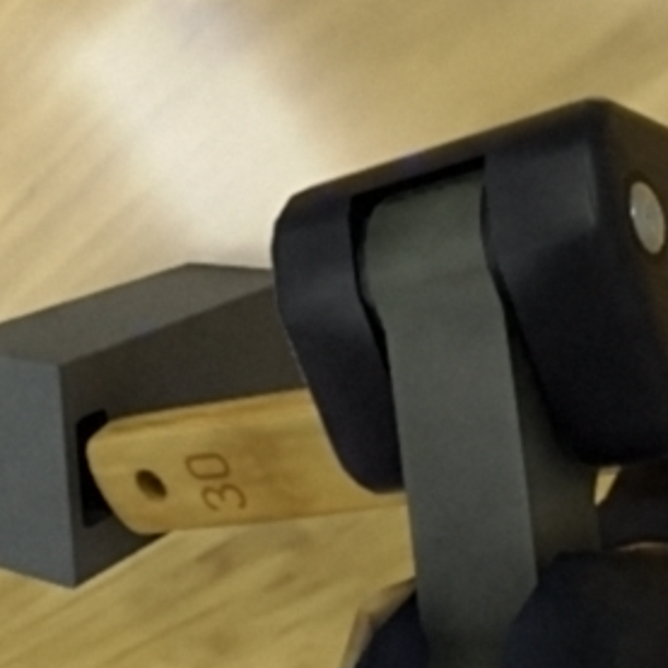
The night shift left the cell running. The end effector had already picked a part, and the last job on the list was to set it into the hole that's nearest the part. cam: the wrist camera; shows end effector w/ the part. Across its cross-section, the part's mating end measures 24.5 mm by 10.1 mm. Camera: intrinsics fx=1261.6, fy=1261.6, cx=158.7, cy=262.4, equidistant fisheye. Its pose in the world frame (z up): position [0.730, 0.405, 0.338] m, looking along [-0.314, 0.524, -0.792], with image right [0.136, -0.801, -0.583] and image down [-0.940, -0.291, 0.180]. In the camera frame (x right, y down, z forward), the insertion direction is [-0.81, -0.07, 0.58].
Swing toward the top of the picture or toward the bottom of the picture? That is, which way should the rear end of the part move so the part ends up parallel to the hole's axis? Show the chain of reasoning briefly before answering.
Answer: Leading end at (109, 479)
50 mm back along its center line: (287, 454)
If it were straight, that would be at (315, 521)
The difference has a component of 59.4 px toward the top of the picture
At about 5.27 px/mm, that's 59.4 / 5.27 = 11.3 mm
Its rear end leans asin(11.3 / 50) = 13° that way, so its leading end points toward the bottom of the picture
Answer: down
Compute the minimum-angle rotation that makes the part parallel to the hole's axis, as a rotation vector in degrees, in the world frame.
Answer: [6, 1, -18]
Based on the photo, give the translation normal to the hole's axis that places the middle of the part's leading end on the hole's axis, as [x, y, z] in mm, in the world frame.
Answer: [1.8, 0.4, 0.2]
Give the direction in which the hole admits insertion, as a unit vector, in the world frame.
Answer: [-0.23, 0.97, 0.00]
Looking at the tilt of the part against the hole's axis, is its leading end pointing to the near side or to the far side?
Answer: far side
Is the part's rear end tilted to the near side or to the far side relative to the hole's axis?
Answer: near side
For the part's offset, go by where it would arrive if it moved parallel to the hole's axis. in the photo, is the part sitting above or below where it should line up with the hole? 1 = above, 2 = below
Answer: 2
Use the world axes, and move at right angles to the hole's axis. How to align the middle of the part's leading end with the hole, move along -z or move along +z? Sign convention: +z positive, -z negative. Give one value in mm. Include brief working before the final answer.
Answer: Move toward the bottom of the picture ≈ -1.6 mm, along [-0.88, -0.21, 0.43]
Move to the far side ≈ -0.9 mm, along [-0.42, -0.10, -0.90]
z: -1.6 × 0.43 + -0.9 × -0.9 = 0.1 mm
Answer: 0.1
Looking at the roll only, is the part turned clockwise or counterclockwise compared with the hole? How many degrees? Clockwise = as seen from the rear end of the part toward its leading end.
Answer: counterclockwise, 15 degrees
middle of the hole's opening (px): (94, 469)
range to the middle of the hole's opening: 27.2 cm
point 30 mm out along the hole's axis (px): (211, 493)
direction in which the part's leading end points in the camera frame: [-0.69, 0.21, 0.69]
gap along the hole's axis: 3.8 mm
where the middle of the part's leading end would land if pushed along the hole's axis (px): (95, 476)
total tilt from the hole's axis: 19 degrees
